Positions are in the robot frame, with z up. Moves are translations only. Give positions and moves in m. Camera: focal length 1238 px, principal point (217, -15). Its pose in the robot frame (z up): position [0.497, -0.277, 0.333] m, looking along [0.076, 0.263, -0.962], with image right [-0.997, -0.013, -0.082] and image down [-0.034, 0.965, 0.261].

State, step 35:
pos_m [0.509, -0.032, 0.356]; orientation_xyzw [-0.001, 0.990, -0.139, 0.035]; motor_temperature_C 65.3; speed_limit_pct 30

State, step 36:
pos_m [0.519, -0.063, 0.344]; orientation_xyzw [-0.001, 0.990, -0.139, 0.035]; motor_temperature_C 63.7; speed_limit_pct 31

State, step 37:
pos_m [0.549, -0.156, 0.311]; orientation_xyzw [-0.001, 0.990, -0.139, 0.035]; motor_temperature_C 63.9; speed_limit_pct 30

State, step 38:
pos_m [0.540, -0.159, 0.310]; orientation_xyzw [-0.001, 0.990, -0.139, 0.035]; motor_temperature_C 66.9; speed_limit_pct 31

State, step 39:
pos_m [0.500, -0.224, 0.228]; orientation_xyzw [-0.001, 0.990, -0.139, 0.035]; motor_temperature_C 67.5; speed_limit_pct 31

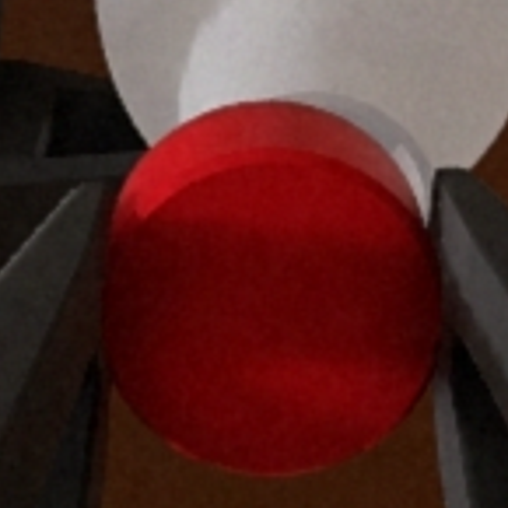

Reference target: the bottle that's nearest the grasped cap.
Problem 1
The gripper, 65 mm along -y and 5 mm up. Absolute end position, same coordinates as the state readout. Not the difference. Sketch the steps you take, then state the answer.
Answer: Now at [0.500, -0.224, 0.228]
Move by [0.000, -0.065, 0.005]
x: 0.500 + 0.000 = 0.500
y: -0.224 - 0.065 = -0.289
z: 0.228 + 0.005 = 0.233
=> [0.500, -0.289, 0.233]

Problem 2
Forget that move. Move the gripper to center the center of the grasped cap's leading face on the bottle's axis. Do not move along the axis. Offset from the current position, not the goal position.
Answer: [-0.004, -0.004, 0.000]

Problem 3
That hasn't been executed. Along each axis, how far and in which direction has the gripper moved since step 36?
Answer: [-0.019, -0.161, -0.116]

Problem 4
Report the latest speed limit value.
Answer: 31%
